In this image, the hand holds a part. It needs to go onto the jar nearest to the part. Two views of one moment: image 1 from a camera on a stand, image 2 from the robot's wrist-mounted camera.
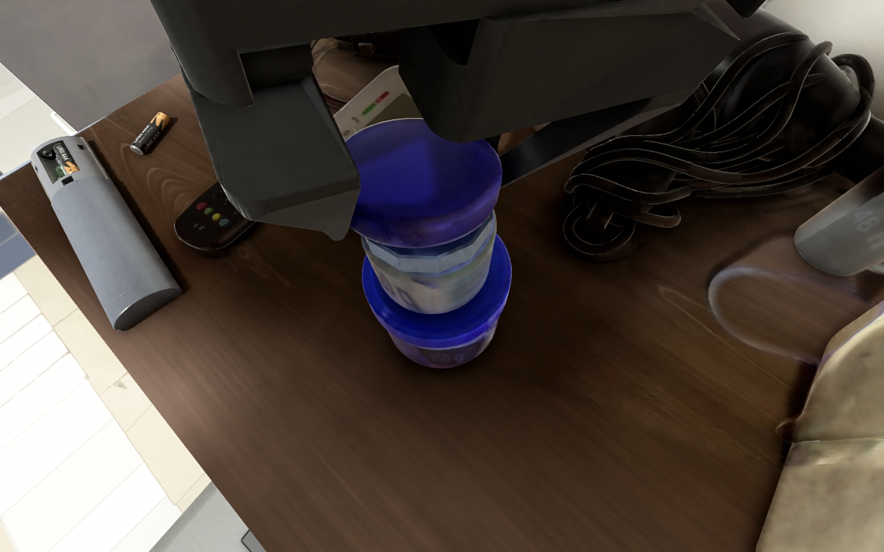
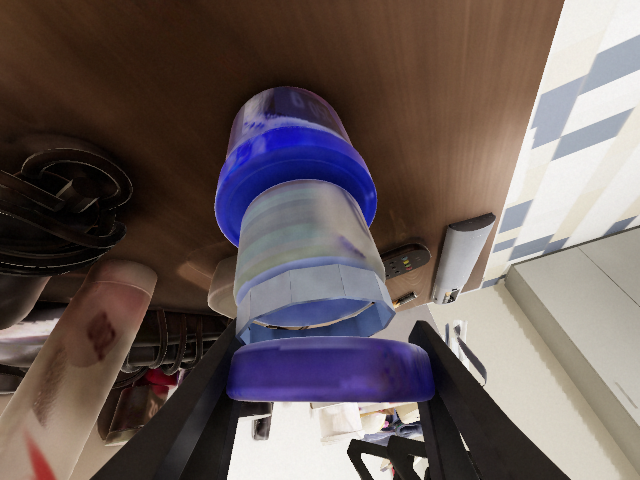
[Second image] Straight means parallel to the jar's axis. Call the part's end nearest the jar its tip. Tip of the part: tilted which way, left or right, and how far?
9.8° to the right

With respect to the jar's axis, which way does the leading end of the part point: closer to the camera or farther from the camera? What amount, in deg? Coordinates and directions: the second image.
Closer, 6.6°

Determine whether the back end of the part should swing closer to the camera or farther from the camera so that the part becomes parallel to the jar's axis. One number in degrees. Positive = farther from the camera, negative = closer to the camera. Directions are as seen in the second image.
-6.6
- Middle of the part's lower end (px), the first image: (415, 192)
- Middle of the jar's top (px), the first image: (424, 199)
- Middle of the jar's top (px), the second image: (318, 332)
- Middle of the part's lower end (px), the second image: (330, 350)
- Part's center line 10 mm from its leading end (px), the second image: (330, 385)
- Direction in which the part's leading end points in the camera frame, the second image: [0.02, -0.85, 0.53]
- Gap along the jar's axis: 0.6 cm
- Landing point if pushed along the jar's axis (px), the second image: (327, 330)
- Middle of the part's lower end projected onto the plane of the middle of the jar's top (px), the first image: (417, 203)
